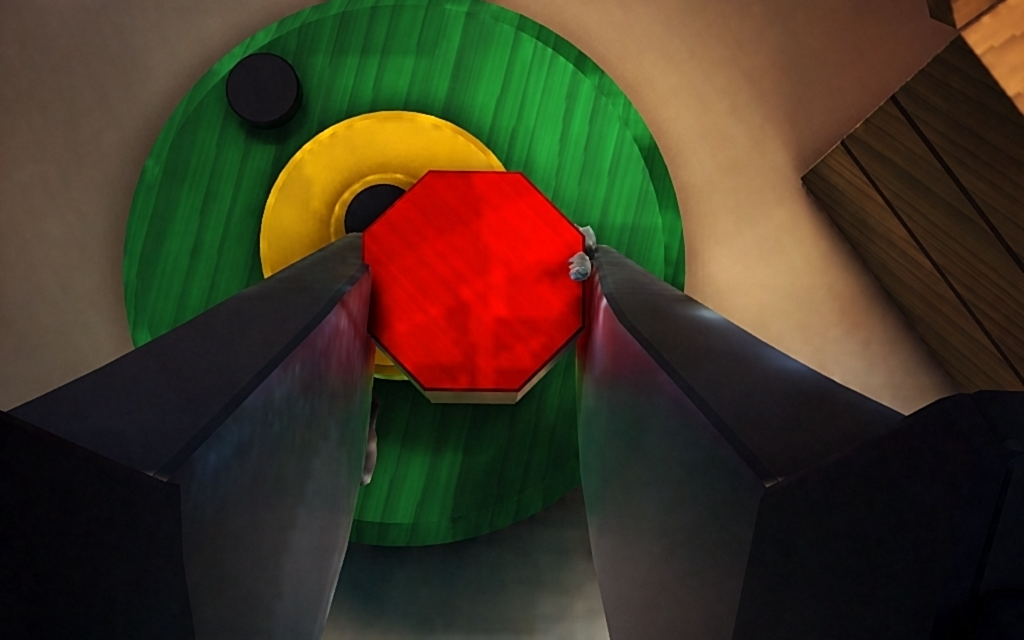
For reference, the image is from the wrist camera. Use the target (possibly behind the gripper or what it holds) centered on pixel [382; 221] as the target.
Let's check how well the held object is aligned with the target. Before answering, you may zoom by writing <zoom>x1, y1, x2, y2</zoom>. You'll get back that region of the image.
<zoom>230, 90, 670, 530</zoom>
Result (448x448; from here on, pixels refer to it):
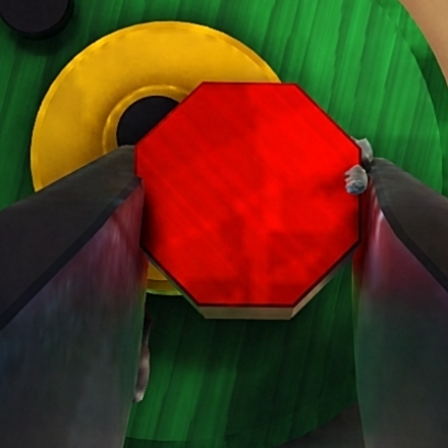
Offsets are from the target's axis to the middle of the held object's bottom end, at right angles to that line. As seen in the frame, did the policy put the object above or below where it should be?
Below
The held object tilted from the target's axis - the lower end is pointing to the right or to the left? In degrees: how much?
Left, 1°
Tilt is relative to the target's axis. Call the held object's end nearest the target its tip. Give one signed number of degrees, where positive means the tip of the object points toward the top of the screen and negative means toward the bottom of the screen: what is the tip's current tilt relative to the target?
-2
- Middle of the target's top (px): (155, 134)
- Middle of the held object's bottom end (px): (249, 218)
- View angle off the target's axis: 12°
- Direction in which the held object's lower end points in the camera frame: [-0.02, 0.14, 0.99]
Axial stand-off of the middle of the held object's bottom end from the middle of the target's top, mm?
Can't tell exactly when looking along the axis: roughly 0 to 6 mm. A look from the side would help.
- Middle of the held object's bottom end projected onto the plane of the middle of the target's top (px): (249, 219)
